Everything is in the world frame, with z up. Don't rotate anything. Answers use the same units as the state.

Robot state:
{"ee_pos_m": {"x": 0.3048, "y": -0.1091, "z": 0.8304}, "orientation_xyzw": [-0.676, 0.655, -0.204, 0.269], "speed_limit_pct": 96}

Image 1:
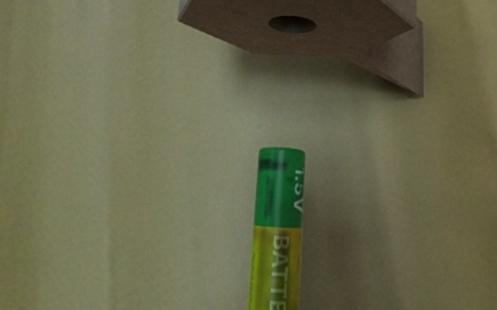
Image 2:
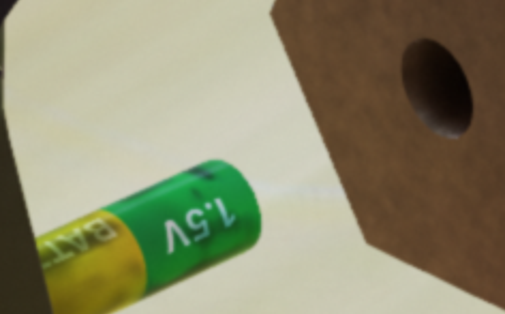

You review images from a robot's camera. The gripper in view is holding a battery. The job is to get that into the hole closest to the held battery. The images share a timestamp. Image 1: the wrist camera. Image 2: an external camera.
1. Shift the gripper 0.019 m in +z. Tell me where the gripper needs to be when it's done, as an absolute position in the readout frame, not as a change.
{"x": 0.3048, "y": -0.1091, "z": 0.8494}
